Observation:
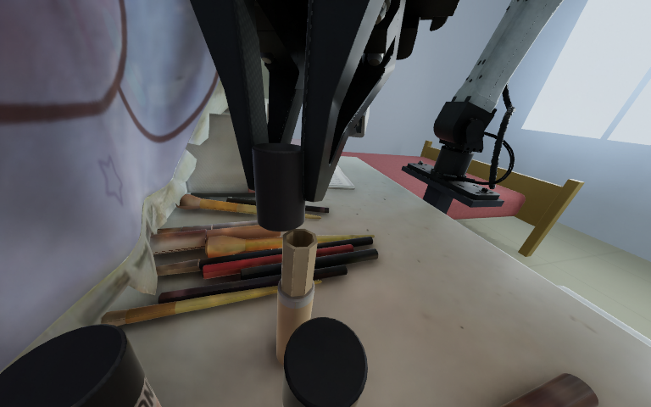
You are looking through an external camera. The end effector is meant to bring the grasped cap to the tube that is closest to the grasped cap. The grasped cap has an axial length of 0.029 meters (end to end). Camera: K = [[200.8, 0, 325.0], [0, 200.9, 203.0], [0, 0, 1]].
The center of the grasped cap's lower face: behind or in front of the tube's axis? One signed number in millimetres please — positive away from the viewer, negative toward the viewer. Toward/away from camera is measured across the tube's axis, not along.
5.2

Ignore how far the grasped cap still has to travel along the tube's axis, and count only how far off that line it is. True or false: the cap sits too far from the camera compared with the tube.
True

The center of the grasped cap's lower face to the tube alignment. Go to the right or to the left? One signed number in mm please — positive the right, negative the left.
7.8

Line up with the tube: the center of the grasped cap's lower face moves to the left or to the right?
Right

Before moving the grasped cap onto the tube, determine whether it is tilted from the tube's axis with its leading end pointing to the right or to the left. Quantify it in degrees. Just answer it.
2° right

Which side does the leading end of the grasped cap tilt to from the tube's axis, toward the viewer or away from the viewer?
Toward

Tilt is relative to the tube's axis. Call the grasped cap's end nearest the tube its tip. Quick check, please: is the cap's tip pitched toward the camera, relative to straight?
Yes

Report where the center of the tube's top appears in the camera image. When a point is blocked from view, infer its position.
[300, 238]

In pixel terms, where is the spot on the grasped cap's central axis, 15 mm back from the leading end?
[281, 185]

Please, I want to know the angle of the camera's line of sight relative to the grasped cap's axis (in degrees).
61

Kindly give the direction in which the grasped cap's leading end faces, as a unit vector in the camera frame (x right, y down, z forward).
[-0.07, 0.91, 0.40]

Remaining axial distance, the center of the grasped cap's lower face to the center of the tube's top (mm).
4.8 mm

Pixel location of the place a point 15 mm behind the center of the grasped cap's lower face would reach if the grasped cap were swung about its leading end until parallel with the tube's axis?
[282, 185]

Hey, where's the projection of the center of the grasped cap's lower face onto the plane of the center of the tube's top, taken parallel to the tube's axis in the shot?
[281, 230]

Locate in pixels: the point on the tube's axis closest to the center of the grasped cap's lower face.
[301, 228]
